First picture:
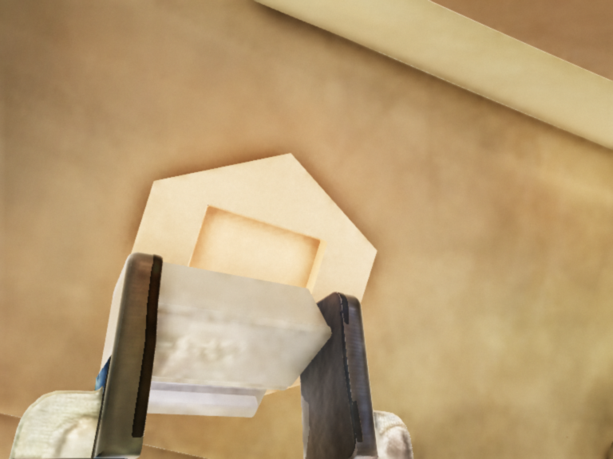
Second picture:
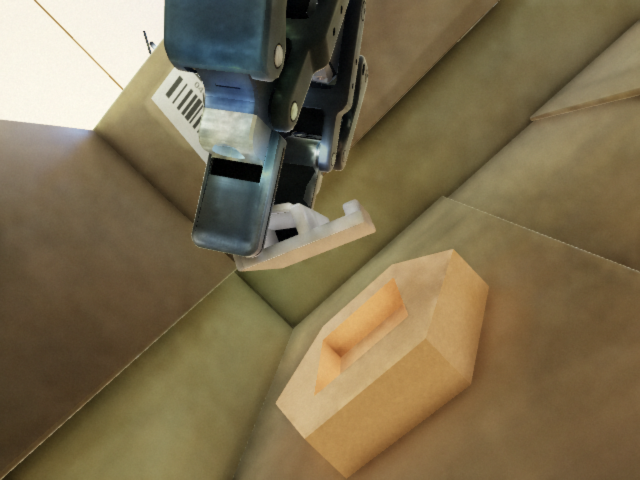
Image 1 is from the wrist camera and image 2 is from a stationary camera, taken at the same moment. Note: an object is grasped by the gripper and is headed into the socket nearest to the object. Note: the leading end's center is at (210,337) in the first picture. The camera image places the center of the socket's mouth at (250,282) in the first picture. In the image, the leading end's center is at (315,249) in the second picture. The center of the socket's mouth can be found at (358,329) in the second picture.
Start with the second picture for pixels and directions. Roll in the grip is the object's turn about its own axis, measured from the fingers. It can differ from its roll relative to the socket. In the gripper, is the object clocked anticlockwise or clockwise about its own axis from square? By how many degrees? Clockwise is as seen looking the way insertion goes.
Anticlockwise, 1 deg

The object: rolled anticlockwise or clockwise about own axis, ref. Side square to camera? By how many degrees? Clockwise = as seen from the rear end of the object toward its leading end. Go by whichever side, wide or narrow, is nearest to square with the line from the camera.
Clockwise, 12 deg

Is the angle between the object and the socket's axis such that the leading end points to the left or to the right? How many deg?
Left, 25 deg

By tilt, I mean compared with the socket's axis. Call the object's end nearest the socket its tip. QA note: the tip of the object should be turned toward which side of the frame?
Right

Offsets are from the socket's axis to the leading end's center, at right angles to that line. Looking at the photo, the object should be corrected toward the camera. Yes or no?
No

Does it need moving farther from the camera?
Yes.

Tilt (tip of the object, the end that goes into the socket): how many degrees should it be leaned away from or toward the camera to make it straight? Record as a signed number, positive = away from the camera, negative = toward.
11°

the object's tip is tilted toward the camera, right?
yes
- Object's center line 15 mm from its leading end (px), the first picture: (218,378)
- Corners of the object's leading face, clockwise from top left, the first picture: (149,257), (309,287), (256,398), (107,389)
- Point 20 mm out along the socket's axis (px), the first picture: (254,292)
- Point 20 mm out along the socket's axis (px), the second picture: (322,293)
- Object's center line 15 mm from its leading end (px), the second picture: (301,210)
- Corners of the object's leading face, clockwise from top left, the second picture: (237,272), (365,221), (376,231), (281,268)
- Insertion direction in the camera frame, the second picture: [0.70, 0.71, 0.08]
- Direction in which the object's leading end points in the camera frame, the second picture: [0.34, 0.93, -0.12]
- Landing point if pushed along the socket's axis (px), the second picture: (384,318)
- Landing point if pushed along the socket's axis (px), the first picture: (212,309)
